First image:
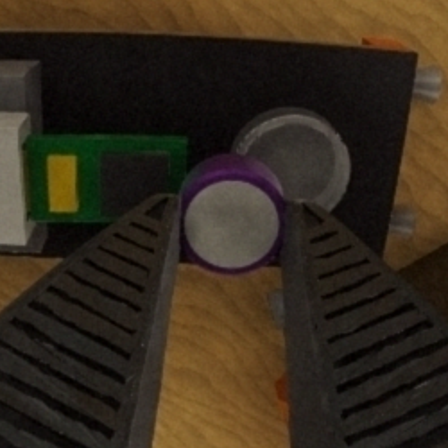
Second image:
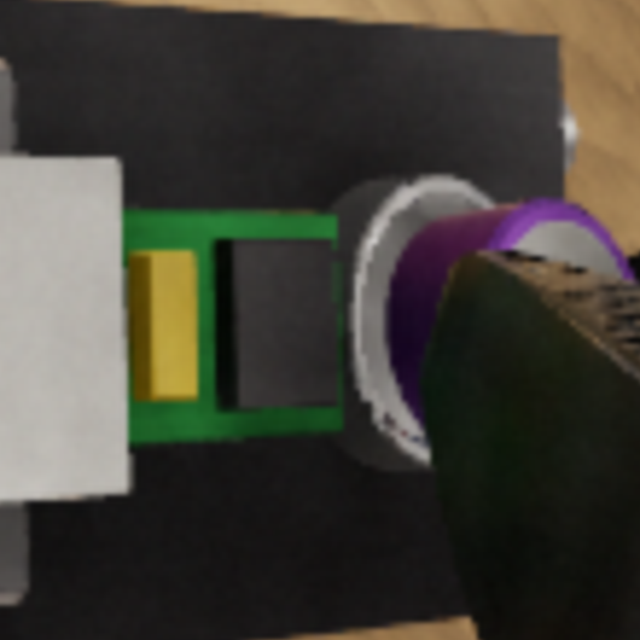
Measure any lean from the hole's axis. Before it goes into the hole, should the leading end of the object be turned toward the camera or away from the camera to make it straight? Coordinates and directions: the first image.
toward
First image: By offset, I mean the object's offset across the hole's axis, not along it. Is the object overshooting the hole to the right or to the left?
left
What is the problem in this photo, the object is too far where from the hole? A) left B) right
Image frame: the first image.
A
